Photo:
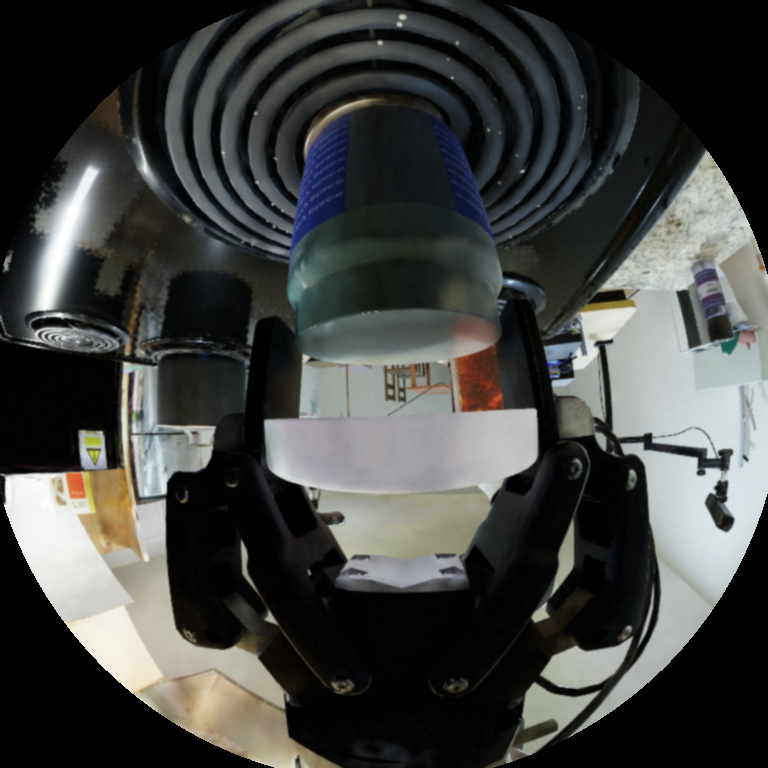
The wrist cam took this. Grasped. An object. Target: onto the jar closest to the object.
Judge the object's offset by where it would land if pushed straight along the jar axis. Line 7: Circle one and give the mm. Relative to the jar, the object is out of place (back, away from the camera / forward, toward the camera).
Forward, toward the camera, 7.4 mm
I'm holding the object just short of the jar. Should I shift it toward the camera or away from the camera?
I should shift it away from the camera.
